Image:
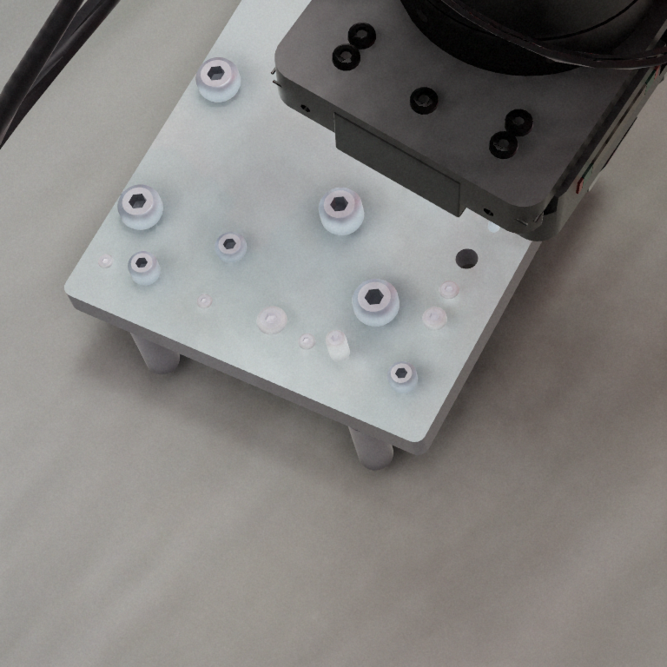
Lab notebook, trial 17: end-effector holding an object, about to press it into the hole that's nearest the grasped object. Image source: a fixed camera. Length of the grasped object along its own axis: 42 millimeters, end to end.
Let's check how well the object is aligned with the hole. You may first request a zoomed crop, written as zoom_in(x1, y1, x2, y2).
zoom_in(430, 190, 550, 310)
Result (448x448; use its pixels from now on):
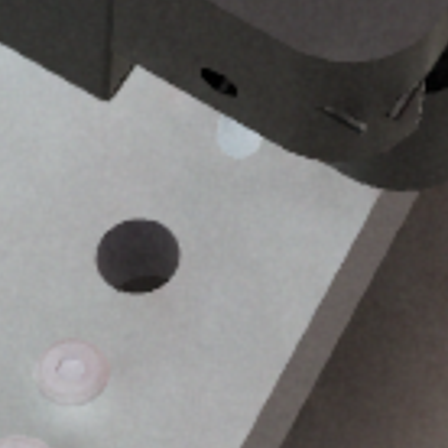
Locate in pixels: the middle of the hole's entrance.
(137,256)
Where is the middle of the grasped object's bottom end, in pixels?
(237,140)
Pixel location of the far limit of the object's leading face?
(234,119)
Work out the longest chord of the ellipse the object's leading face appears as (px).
46 px
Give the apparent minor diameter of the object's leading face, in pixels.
42 px
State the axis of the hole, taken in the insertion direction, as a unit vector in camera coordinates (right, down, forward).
[0.14, 0.43, 0.89]
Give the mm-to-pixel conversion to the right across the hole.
13.8
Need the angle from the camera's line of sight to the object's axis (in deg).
23°
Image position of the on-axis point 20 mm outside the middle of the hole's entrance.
(113,124)
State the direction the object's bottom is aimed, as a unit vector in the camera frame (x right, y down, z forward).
[-0.02, 0.33, 0.94]
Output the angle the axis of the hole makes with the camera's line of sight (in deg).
28°
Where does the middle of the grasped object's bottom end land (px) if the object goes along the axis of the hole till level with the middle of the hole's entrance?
(244,183)
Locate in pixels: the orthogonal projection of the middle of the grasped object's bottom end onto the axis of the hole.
(130,213)
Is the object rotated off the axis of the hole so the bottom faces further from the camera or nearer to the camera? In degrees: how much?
Hard to tell from this view: probably between 24° nearer and 12° further. I'd look again from closer, or from another side.
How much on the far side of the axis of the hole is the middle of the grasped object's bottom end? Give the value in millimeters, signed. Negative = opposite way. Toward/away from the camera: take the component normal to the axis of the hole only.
+4.4
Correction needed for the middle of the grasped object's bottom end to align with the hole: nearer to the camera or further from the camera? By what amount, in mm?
Nearer, 4.4 mm
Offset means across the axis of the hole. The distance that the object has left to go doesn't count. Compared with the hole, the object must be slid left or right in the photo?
Left
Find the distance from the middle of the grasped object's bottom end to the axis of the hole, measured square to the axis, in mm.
9.6 mm
